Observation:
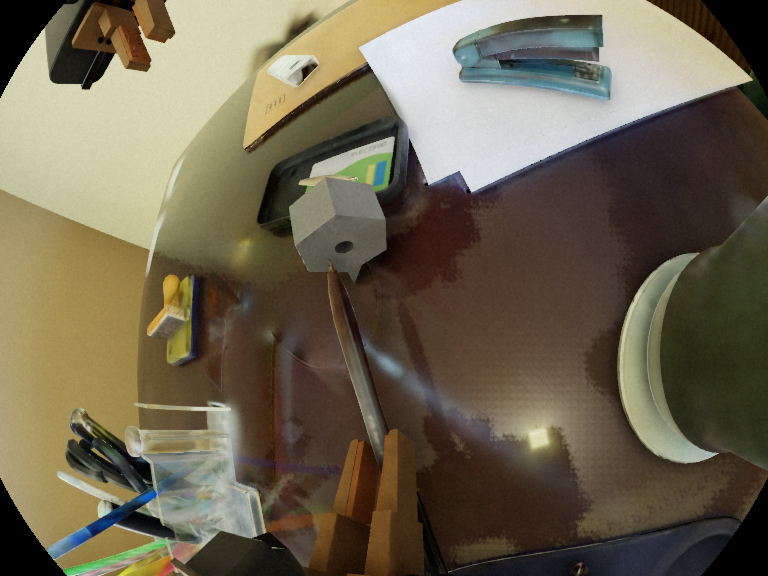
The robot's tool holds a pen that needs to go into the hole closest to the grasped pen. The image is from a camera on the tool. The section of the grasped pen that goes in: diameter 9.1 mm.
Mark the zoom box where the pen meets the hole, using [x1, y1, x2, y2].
[270, 210, 370, 310]
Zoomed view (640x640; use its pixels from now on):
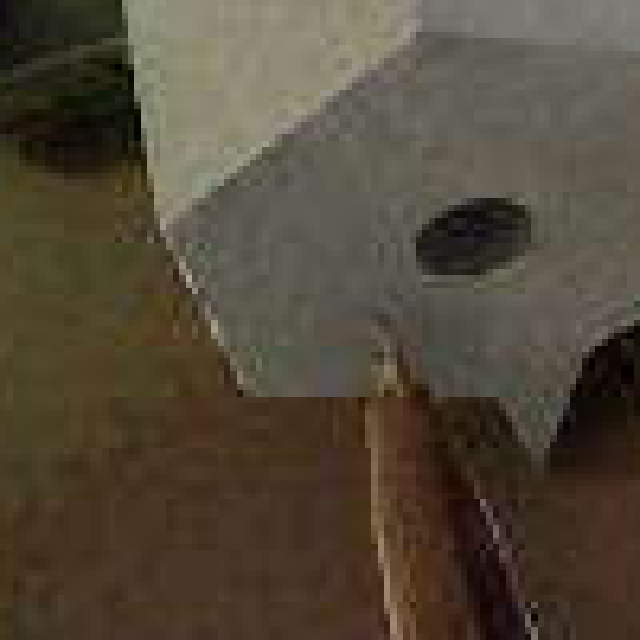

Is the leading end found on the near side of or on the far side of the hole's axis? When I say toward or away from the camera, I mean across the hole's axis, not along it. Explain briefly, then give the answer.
Leading end at (378, 316), hole at (475, 239)
Gap along the axis ≈ 2.3 mm
Pushed straight in, it lands at (373, 294)
Its miss has a component of 26.7 px to the far side
Scale that way ≈ 7.04 px/mm
Offset = 26.7 / 7.04 = 3.8 mm
Answer: far side

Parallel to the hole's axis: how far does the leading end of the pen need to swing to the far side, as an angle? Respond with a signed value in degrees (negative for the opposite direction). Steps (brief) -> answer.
If it were straight, the pen would be seen about 56° from end-on
It's seen about 57° from end-on
Its rear end leans 57 - 56 = 1° to the far side, so its leading end points to the near side
Answer: 1

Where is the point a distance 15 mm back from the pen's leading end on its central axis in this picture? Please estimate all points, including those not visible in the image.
(419, 473)

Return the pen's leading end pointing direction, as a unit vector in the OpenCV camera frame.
[-0.30, -0.86, 0.41]

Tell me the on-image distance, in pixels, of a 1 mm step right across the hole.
12.3
